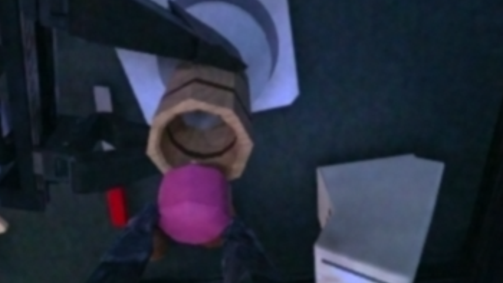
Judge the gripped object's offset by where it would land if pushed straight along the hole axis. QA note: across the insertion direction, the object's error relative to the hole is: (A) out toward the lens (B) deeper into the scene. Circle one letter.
B
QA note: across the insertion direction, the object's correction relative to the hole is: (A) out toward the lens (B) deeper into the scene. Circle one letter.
A
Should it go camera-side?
Yes.
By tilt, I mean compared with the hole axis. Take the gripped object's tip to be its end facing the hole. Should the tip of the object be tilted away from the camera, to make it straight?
Yes
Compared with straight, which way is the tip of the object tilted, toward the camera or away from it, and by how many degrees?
Toward the camera, 15°
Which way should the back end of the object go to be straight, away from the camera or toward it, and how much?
Toward the camera, 15 degrees.
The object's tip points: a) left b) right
a
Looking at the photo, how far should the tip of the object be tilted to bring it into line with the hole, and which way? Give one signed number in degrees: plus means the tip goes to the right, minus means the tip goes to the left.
5°
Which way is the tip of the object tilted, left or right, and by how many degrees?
Left, 5 degrees
